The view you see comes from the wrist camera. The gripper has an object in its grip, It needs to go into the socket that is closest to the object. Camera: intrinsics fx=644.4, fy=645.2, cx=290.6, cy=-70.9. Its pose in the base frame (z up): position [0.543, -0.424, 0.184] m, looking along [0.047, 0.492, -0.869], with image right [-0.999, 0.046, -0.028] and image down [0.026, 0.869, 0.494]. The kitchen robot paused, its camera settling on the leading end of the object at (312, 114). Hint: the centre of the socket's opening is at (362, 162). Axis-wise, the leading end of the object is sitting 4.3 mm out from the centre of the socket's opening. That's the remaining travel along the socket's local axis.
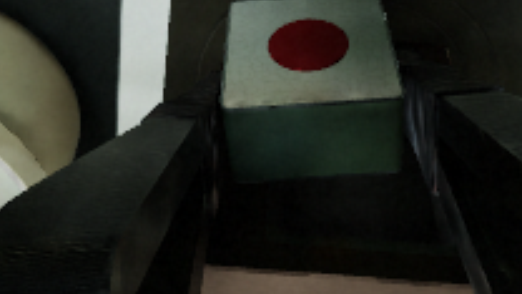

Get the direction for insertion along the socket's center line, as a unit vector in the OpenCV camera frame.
[-0.09, 0.86, 0.49]

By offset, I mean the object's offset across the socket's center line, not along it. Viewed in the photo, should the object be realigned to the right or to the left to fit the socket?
Right

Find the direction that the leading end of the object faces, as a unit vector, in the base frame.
[-0.02, 1.00, 0.01]

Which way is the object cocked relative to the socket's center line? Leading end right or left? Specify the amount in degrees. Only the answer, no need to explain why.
9° right

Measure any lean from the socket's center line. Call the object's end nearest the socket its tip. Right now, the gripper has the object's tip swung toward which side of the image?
Right

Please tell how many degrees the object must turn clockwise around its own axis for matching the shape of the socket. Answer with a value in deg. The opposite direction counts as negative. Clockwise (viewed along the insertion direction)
3

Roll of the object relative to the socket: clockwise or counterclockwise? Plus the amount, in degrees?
3° counterclockwise

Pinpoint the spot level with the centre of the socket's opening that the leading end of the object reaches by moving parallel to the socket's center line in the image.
(310, 127)

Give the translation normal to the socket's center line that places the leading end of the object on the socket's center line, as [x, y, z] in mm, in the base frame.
[-11.9, 1.6, 9.4]

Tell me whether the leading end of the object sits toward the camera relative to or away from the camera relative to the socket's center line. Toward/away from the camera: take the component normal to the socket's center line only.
Away

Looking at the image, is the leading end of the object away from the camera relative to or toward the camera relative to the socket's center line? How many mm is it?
7.3 mm away

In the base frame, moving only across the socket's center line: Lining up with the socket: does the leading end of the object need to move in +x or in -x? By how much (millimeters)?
11.9 mm -x

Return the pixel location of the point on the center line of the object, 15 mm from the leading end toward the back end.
(309, 66)

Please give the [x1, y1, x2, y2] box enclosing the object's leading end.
[230, 57, 404, 185]

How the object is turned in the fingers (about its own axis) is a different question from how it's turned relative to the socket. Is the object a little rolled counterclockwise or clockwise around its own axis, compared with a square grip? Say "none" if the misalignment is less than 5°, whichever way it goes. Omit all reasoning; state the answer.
none
